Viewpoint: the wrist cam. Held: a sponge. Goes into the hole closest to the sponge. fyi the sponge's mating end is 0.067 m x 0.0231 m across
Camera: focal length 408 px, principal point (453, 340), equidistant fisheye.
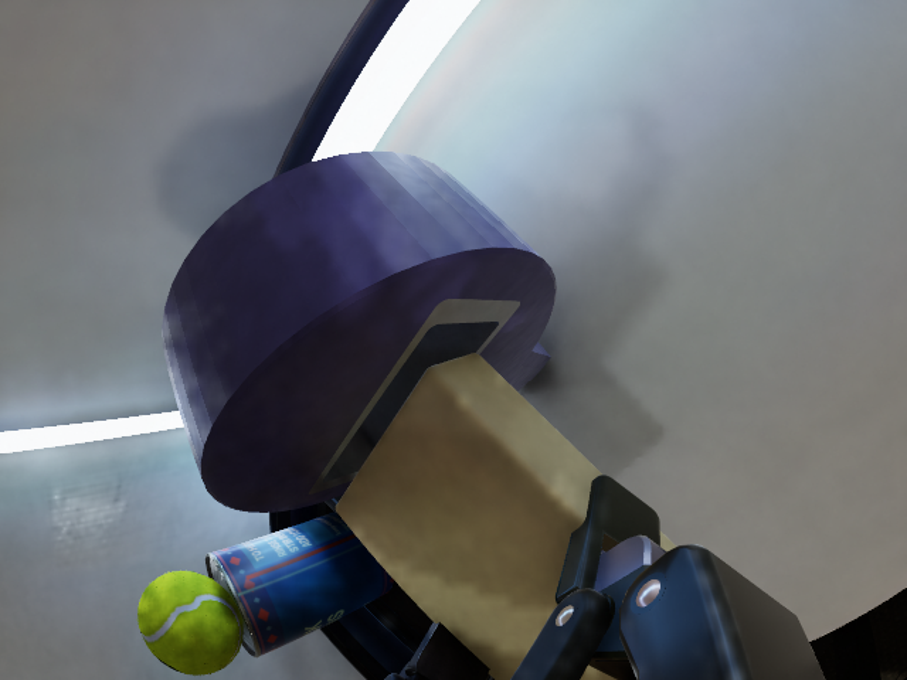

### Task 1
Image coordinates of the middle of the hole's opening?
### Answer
(400, 412)
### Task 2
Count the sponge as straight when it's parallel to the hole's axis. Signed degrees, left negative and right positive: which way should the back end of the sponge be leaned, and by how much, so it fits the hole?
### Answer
-8°
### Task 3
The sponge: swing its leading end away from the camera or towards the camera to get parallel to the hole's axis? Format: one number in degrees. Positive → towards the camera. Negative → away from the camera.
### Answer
-2
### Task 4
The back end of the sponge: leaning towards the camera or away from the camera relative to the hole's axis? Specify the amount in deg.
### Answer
2 deg away
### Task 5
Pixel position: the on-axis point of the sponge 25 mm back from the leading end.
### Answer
(454, 501)
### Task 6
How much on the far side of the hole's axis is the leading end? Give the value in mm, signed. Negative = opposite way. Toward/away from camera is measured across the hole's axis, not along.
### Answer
5
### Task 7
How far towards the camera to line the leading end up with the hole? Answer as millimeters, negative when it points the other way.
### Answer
5
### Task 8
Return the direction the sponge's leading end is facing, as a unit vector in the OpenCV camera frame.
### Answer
[-0.67, -0.66, 0.33]
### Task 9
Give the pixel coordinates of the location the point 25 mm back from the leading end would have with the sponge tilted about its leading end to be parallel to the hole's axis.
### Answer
(444, 509)
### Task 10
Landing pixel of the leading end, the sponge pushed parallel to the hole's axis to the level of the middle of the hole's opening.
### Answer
(388, 426)
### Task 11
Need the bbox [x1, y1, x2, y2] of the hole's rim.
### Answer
[320, 321, 501, 483]
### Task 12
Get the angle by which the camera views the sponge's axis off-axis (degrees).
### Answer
75
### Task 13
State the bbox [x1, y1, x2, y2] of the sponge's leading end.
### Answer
[331, 349, 476, 508]
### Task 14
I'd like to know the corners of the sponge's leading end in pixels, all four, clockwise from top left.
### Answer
(426, 364), (476, 349), (378, 483), (331, 508)
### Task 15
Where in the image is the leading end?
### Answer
(396, 438)
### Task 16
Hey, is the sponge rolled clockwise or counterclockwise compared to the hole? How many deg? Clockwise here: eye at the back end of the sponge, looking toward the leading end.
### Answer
1 deg clockwise
